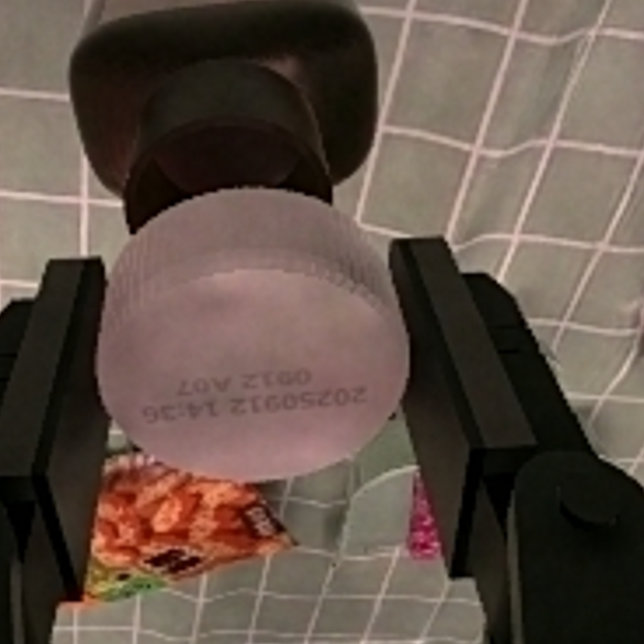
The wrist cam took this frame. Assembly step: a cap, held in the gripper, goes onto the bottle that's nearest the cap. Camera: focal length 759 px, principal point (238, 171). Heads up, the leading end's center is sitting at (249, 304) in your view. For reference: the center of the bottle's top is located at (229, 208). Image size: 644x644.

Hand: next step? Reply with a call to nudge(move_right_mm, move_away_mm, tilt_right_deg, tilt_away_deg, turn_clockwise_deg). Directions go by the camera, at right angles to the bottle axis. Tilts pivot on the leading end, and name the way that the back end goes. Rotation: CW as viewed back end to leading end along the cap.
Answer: nudge(-2.6, -4.2, 0, 0, 0)

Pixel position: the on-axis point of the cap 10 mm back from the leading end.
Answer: (252, 355)

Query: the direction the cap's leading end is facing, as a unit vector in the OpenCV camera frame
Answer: [-0.02, -0.53, 0.85]

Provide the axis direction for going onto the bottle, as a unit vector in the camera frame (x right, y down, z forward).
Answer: [-0.02, -0.53, 0.85]

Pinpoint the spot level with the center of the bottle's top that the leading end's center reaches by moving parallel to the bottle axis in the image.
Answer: (245, 228)
